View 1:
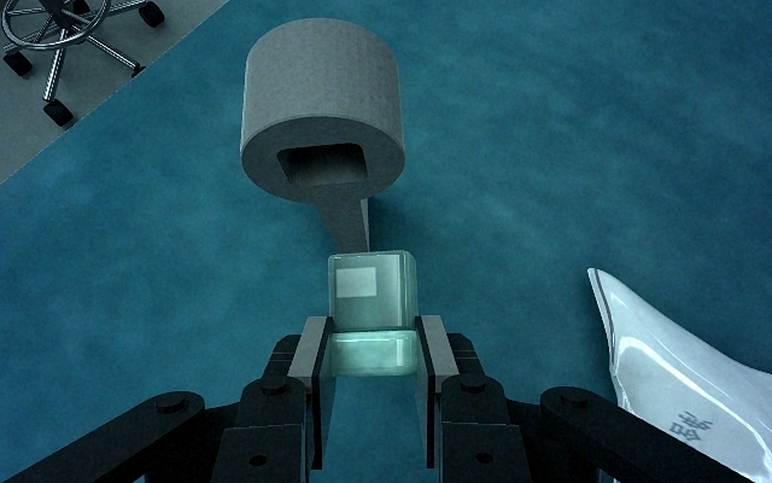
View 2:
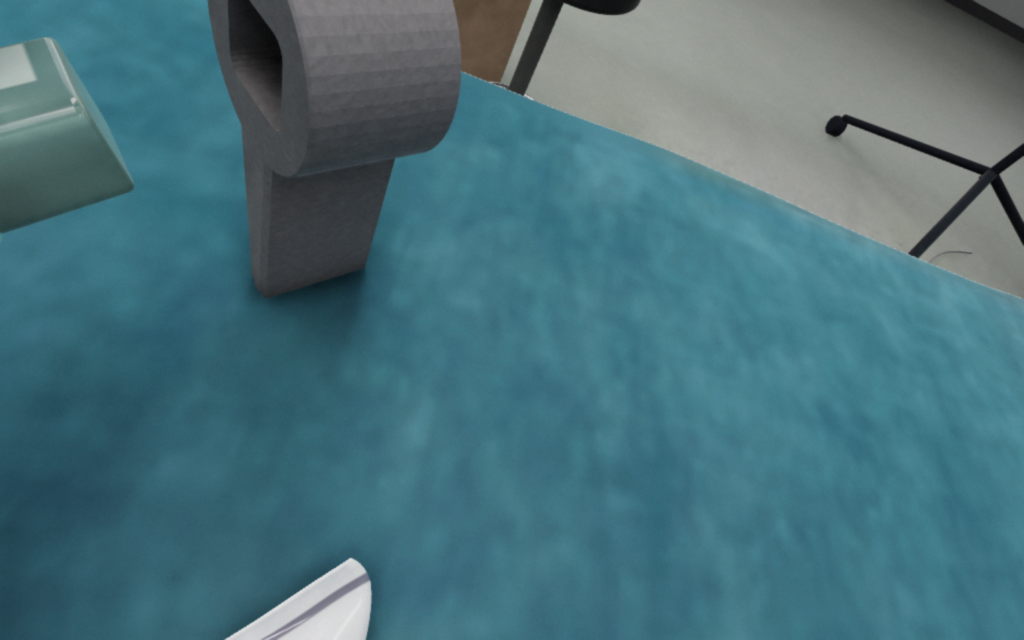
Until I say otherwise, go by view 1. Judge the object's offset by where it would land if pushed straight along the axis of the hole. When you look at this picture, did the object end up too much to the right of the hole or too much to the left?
right
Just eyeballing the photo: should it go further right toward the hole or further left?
It should go further left.
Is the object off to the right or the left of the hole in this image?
The right
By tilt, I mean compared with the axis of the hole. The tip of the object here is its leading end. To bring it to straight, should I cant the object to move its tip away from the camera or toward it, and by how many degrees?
Tip away from the camera, 14°
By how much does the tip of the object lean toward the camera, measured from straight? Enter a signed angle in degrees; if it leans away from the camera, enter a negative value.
14°
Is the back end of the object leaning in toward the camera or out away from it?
away
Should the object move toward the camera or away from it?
away
